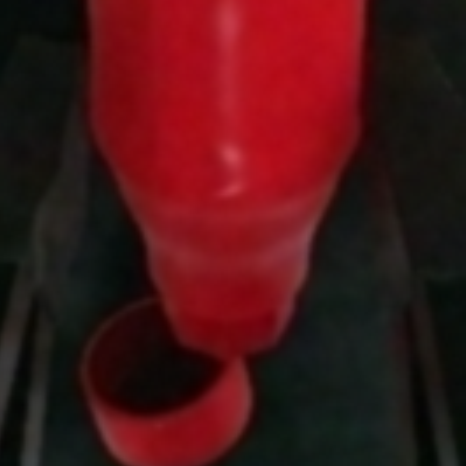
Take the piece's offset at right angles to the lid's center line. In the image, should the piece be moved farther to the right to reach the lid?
No
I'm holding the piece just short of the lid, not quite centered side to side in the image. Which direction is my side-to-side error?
Rightward.
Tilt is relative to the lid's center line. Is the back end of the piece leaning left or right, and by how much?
Right, 9.6°
